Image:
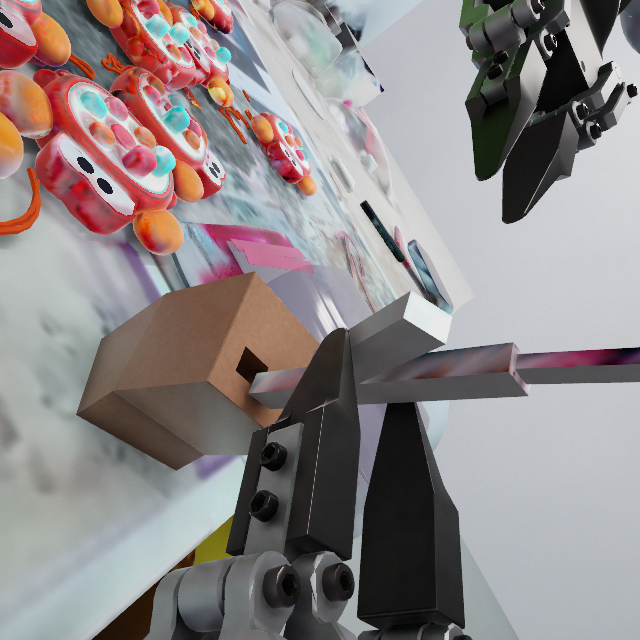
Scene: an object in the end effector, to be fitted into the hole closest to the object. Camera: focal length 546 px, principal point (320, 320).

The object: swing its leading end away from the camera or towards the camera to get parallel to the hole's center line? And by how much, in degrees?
Towards, 8 deg
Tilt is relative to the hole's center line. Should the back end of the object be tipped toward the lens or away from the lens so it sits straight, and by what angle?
Away from the lens, 8°
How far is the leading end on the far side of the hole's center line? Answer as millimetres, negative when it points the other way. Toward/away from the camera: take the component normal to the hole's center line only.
1.4
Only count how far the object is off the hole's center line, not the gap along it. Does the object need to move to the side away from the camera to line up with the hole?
No
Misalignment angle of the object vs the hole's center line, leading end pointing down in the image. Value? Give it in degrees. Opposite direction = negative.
0
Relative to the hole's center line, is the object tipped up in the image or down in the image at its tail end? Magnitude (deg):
0 deg
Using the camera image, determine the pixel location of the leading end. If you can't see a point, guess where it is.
(263, 391)
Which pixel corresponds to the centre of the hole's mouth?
(252, 369)
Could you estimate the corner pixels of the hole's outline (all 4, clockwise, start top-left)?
(245, 346), (268, 367), (259, 392), (235, 370)
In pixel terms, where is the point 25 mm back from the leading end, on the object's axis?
(315, 387)
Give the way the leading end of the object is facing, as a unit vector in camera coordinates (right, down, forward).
[-0.73, 0.13, 0.67]
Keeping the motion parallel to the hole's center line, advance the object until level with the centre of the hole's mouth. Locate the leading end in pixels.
(257, 391)
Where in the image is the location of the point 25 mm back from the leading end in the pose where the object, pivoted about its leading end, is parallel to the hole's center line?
(322, 386)
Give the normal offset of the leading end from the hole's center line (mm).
8.1 mm
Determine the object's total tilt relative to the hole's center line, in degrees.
8 deg
